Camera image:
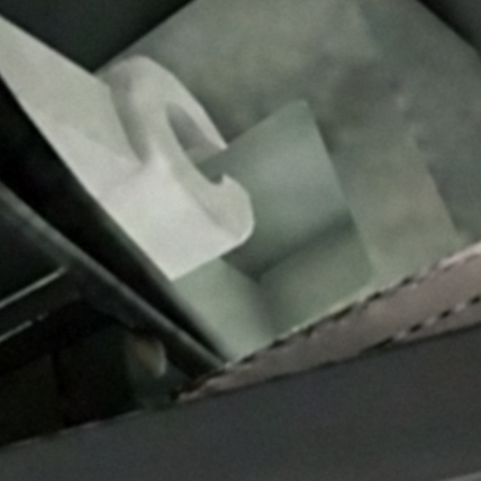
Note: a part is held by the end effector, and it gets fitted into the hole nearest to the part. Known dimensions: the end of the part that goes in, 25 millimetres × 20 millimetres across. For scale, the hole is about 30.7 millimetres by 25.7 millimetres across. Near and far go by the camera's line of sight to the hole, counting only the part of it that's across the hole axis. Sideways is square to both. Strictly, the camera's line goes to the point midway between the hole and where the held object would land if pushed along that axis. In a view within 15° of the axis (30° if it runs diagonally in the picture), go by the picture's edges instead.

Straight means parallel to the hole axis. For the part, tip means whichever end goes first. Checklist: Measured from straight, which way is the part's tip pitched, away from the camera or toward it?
The tip is pitched 16° away from the camera.
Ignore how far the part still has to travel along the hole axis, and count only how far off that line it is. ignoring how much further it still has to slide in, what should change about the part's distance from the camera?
make it closer
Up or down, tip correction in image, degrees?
Down 3°
